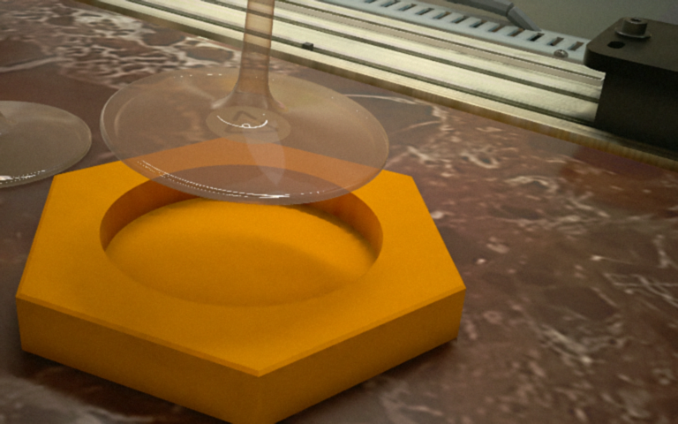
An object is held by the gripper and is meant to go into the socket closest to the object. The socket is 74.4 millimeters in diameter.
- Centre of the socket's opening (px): (244, 225)
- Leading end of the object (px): (247, 131)
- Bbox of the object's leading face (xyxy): [100, 74, 387, 205]
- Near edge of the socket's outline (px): (241, 306)
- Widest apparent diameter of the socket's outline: 283 px
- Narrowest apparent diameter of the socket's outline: 142 px
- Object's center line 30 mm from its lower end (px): (259, 13)
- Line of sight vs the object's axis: 64°
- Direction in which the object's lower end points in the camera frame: [-0.15, 0.85, 0.51]
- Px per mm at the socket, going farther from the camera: 1.9
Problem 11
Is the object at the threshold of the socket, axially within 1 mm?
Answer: No
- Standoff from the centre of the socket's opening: 0.0287 m
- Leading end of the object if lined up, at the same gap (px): (246, 126)
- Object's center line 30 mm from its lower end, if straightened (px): (251, 11)
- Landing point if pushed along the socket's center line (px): (245, 231)
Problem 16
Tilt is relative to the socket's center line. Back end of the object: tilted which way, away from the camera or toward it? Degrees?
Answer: Toward the camera, 3°
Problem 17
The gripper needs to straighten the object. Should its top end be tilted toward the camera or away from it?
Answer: away
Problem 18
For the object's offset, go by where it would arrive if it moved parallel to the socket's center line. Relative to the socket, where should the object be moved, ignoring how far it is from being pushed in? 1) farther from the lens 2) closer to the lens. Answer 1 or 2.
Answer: 1
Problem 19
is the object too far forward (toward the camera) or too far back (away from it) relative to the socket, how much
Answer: too far forward, 3.2 mm
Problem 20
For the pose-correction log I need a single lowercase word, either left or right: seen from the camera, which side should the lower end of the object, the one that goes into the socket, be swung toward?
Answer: right
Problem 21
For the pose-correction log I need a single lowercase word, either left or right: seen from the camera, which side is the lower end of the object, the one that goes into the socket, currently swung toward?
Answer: left
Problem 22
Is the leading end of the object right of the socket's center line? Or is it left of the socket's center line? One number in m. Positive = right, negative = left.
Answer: 0.0003
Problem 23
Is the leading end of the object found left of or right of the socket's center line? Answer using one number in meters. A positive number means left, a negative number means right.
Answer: -0.0003
